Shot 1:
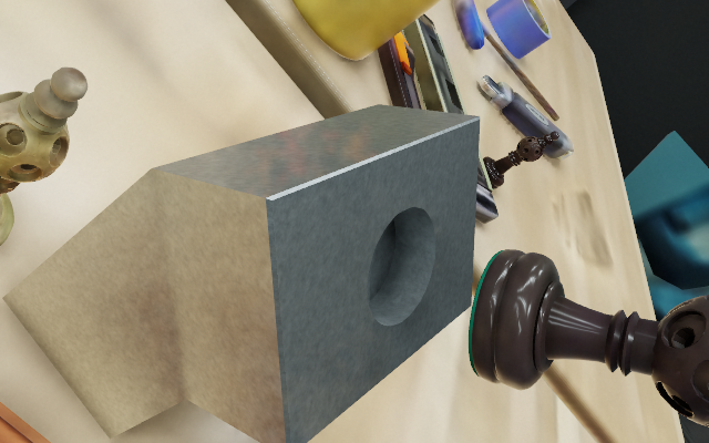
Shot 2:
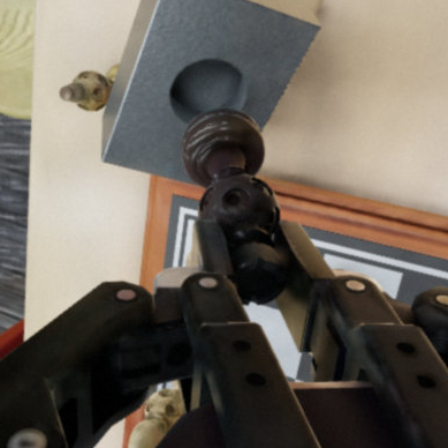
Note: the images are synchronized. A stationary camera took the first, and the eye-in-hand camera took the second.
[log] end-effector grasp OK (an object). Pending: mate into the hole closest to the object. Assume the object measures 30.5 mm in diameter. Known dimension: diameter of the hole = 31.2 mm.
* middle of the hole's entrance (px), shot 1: (404, 267)
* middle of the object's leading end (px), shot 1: (493, 312)
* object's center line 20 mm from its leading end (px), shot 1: (583, 332)
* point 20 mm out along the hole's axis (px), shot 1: (474, 287)
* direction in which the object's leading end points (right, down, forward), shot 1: [-0.84, -0.13, 0.53]
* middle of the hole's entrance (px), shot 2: (208, 95)
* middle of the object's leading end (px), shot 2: (220, 142)
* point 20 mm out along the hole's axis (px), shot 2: (214, 123)
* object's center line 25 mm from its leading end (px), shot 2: (229, 179)
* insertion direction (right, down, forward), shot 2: [-0.07, -0.72, 0.69]
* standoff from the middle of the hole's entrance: 26.7 mm
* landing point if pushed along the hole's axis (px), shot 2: (211, 104)
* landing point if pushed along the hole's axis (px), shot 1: (396, 282)
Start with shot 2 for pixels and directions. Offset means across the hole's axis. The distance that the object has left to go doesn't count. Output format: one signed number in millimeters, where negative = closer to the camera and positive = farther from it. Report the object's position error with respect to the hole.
4.4
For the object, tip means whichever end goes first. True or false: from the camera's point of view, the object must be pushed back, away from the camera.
False
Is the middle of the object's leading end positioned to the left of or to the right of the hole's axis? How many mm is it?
right, 0.6 mm
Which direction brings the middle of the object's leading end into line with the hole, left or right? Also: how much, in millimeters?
left, 0.6 mm
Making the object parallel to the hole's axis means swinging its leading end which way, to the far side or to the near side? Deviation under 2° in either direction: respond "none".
near side
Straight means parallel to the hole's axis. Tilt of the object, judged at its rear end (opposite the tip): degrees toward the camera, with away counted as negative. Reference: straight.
6°
